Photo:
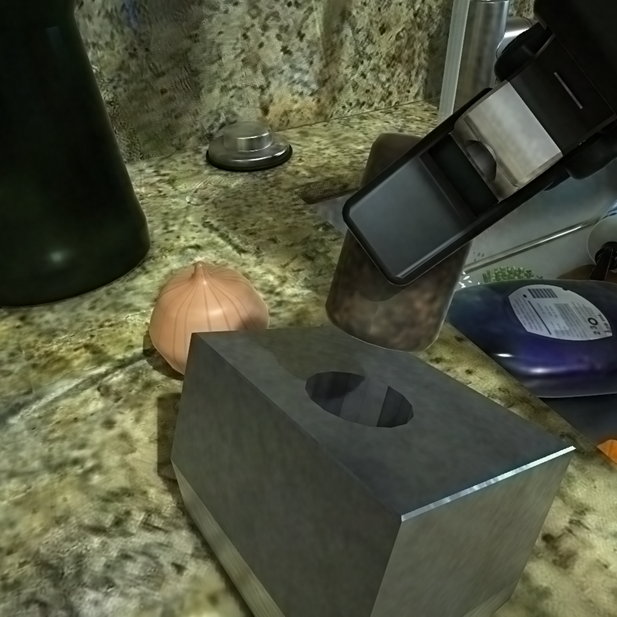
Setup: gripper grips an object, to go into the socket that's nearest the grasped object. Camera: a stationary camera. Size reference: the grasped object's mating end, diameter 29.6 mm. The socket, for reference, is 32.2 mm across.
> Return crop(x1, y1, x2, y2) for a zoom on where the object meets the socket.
crop(200, 180, 540, 520)
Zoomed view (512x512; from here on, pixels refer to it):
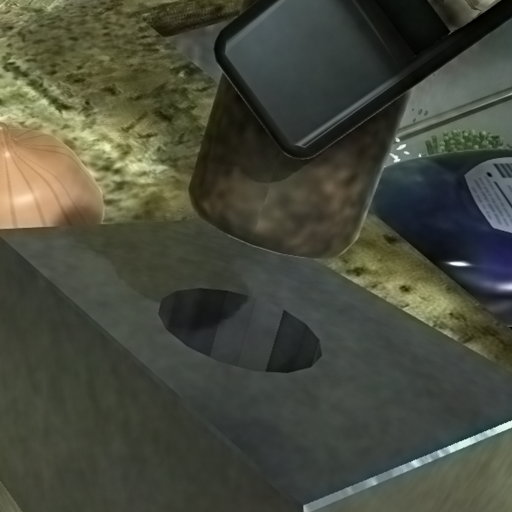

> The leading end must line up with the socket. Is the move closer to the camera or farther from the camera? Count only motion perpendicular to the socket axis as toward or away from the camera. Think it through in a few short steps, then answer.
Leading end at [265, 230], socket at [240, 326]
Gap along the axis ≈ 23.5 mm
Pushed straight in, it lands at [231, 351]
Its miss has a component of 25.8 px closer to the camera
Scale that way ≈ 2.34 px/mm
Offset = 25.8 / 2.34 = 11.0 mm
=> farther

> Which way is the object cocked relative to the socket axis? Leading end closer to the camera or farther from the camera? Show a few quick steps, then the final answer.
If it were straight, the object would be seen about 73° from end-on
It's seen about 74° from end-on
Its tail end leans 74 - 73 = 1° farther from the camera, so its leading end points closer to the camera
=> closer

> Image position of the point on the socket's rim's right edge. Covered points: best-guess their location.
[323, 351]

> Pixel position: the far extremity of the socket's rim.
[248, 295]

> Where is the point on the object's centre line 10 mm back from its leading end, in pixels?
[283, 176]

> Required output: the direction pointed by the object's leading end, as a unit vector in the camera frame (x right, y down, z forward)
[-0.26, 0.93, 0.27]

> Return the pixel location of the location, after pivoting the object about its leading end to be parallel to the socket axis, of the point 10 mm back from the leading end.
[281, 175]
